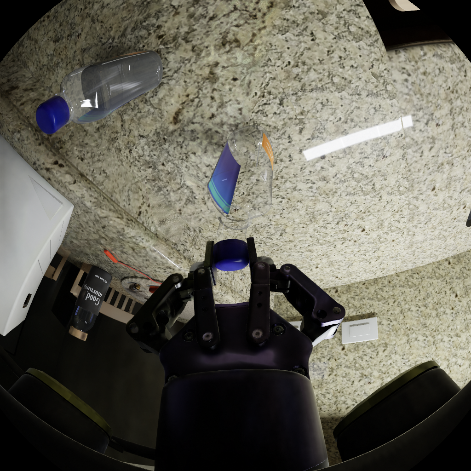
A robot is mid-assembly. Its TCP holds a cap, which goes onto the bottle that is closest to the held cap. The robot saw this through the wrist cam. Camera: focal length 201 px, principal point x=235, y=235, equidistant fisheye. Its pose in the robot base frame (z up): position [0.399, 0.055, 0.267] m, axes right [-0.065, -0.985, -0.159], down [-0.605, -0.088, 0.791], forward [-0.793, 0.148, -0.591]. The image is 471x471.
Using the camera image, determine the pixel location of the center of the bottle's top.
x=234, y=220
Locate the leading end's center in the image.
x=230, y=246
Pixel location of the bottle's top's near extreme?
x=236, y=209
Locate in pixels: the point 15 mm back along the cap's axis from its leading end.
x=231, y=262
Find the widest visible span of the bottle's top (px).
32 px
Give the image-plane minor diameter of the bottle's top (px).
21 px
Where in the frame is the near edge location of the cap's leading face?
x=232, y=238
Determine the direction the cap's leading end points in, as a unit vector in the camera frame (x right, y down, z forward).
[-0.08, -0.88, 0.46]
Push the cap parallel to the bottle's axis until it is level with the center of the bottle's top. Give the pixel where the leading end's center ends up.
x=234, y=226
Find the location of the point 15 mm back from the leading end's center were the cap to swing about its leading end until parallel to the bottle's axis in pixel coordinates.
x=227, y=260
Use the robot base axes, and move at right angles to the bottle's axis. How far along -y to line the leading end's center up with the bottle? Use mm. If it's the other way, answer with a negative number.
0.6
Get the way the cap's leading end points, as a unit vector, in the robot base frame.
[0.17, 0.23, -0.96]
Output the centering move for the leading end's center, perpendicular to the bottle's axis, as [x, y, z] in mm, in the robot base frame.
[8.9, -0.6, 0.0]
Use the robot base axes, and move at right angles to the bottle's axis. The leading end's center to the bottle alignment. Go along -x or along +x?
+x
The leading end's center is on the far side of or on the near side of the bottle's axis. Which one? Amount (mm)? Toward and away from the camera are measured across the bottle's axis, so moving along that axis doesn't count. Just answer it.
far side, 8.8 mm
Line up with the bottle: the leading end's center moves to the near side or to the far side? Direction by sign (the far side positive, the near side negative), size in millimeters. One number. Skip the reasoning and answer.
-8.8
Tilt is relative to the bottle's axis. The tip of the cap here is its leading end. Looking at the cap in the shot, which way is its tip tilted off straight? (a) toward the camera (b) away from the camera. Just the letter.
a
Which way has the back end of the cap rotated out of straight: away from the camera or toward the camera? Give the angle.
Away from the camera, 7°
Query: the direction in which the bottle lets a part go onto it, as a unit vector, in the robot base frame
[0.00, 0.00, -1.00]
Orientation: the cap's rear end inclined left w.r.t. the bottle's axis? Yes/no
no
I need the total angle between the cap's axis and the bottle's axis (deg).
17°
